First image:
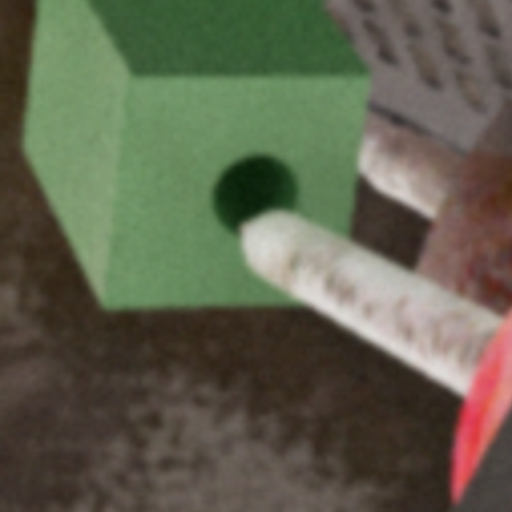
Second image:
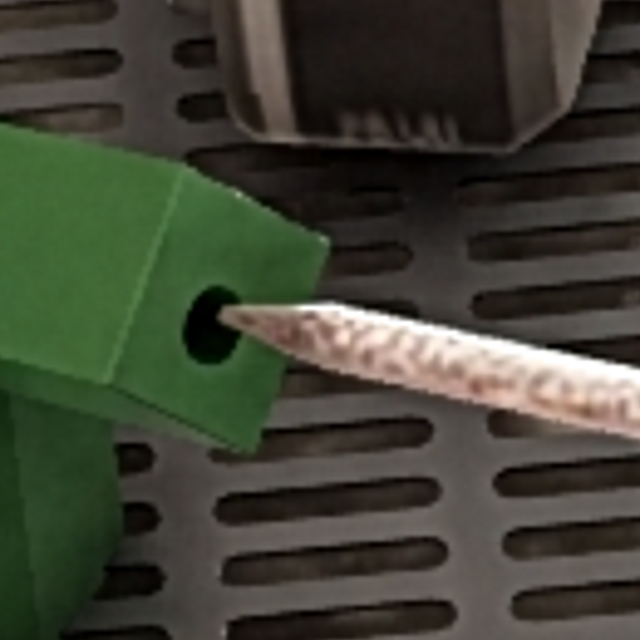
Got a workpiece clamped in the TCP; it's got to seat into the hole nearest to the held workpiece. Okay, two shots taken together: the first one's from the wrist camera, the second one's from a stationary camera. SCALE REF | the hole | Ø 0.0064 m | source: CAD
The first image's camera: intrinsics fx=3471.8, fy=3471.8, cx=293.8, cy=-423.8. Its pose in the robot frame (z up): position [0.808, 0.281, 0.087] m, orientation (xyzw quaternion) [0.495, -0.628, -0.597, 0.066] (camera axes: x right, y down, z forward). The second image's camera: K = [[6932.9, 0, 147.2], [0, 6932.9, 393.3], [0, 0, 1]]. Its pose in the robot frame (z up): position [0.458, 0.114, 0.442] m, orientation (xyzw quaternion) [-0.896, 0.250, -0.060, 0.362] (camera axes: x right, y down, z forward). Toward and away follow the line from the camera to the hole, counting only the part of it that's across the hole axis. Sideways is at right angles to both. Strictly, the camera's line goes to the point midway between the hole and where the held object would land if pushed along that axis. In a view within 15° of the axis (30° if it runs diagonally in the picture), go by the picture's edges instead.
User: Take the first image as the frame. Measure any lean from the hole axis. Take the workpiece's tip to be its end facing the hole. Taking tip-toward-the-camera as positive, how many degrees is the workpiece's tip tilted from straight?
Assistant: -18 degrees

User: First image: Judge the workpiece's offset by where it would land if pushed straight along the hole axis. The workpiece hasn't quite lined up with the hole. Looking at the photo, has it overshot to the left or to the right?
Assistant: It has overshot to the left.

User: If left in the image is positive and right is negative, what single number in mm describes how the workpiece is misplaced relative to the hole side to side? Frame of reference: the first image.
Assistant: +1.7 mm
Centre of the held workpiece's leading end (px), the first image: (248, 229)
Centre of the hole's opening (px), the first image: (255, 196)
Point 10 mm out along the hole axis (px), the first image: (295, 258)
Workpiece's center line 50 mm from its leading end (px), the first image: (442, 337)
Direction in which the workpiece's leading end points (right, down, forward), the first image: [-0.24, 0.06, 0.97]
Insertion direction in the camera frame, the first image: [-0.28, -0.26, 0.92]
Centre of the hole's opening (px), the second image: (213, 326)
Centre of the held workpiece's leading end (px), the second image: (222, 313)
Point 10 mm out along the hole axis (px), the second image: (306, 349)
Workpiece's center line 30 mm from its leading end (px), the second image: (579, 392)
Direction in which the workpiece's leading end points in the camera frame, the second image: [-0.89, -0.20, 0.42]
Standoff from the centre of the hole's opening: 2.0 mm
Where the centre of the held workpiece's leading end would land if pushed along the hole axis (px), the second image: (204, 309)
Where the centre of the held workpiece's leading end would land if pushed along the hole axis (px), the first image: (241, 217)

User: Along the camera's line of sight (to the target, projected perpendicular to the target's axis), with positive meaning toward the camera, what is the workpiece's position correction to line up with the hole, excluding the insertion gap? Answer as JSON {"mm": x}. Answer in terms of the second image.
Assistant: {"mm": -1.5}
